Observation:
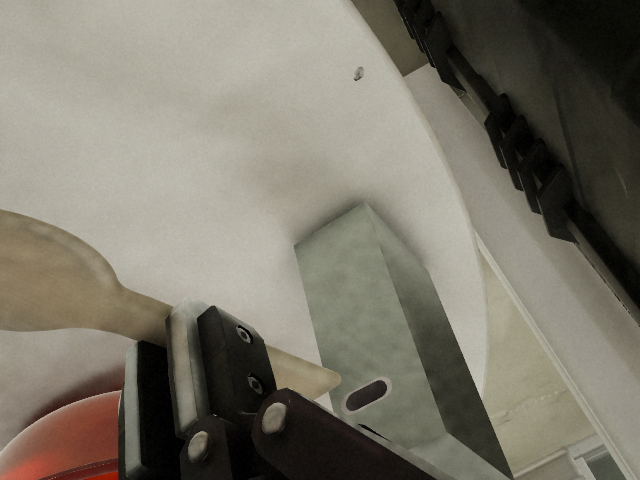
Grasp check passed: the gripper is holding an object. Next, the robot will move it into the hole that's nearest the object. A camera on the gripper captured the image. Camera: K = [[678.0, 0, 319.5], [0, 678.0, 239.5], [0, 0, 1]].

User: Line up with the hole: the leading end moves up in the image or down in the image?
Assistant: up
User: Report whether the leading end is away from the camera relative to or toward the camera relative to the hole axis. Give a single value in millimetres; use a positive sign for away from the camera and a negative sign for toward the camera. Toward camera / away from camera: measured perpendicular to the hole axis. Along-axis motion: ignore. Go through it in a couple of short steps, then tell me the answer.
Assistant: Leading end at (324, 387), hole at (366, 395)
Gap along the axis ≈ 9.6 mm
Pushed straight in, it lands at (341, 398)
Its miss has a component of 19.5 px away from the camera
Scale that way ≈ 2.6 px/mm
Offset = 19.5 / 2.6 = 7.5 mm
So: 7.5
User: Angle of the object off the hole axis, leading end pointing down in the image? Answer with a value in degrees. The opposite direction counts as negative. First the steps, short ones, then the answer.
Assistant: Leading end at (324, 387)
50 mm back along its center line: (208, 345)
If it were straight, that would be at (221, 319)
The difference has a component of 29.0 px down in the image
At about 4.0 px/mm, that's 29.0 / 4.0 = 7.2 mm
Its rear end leans asin(7.2 / 50) = 8° that way, so its leading end points up in the image
So: -8
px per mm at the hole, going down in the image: 3.3
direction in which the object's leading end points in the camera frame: [0.59, 0.37, 0.71]
